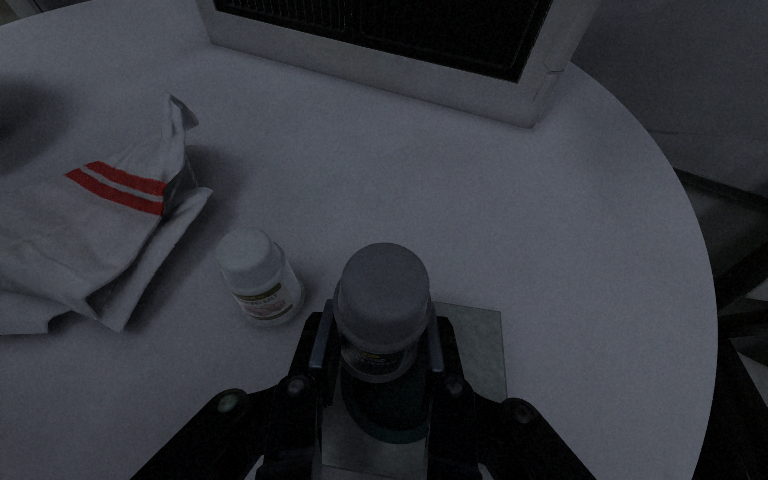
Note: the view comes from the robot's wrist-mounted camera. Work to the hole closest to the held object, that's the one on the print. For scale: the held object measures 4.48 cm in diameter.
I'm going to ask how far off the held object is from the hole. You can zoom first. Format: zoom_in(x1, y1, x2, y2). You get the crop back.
zoom_in(240, 180, 540, 480)
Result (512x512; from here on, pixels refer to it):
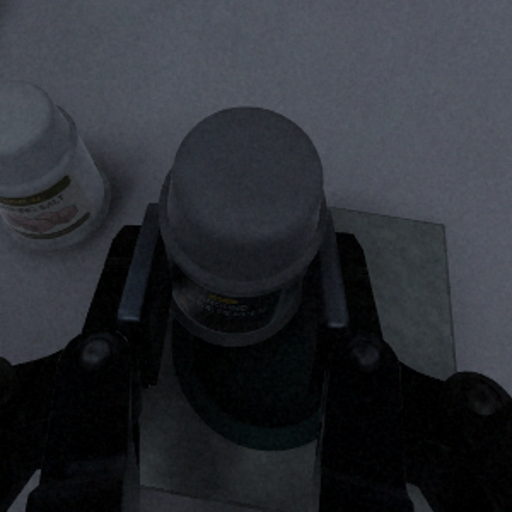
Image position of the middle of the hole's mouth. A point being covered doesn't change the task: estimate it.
[269, 332]
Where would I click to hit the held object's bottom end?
[234, 266]
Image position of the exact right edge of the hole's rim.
[348, 333]
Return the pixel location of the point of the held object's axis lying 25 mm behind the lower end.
[238, 239]
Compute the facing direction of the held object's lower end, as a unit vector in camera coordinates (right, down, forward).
[-0.06, 0.55, 0.83]
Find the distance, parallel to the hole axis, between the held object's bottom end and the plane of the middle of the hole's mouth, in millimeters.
Unclear from nearly end-on: probably 0 to 17 mm. A side view would help.
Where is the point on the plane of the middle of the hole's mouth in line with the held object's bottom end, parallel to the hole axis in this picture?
[232, 275]
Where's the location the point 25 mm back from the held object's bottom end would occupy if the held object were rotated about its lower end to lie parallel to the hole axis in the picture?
[237, 238]
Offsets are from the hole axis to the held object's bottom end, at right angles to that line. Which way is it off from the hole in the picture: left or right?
Left
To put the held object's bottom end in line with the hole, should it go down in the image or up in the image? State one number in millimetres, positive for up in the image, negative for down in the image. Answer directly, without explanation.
-17
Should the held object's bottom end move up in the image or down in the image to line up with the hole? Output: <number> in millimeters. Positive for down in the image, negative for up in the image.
17
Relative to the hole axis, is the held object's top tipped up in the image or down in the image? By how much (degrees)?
1° down
